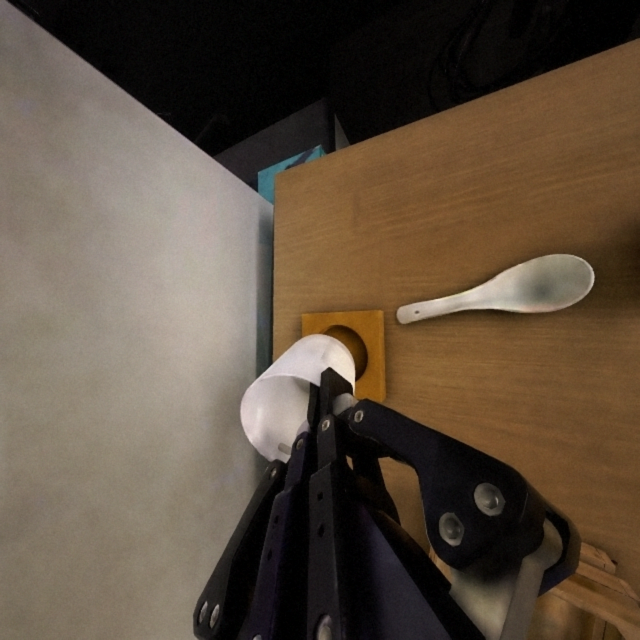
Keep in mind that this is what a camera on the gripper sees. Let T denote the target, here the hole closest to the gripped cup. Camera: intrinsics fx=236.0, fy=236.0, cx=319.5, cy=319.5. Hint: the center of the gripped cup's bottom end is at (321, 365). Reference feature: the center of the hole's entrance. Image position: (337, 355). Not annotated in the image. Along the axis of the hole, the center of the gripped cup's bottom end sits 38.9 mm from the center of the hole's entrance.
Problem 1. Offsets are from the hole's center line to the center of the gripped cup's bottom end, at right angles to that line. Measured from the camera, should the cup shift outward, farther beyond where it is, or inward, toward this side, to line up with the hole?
Inward
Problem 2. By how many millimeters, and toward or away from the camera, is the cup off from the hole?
3 mm away from the camera.
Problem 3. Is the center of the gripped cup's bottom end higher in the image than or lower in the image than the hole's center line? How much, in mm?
lower, 5 mm
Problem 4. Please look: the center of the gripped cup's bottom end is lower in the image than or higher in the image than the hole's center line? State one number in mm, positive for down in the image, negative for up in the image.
5
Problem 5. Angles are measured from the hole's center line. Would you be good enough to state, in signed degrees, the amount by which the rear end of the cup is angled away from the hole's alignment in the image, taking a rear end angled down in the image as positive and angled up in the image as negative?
+21°
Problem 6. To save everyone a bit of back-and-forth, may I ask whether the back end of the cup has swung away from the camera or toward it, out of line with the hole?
Toward
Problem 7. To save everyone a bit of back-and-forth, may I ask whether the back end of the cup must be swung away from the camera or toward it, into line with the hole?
Away
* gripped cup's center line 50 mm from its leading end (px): (307, 395)
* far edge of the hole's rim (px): (312, 362)
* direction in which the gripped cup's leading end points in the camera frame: [0.21, -0.27, 0.94]
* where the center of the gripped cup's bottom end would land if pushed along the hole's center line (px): (337, 360)
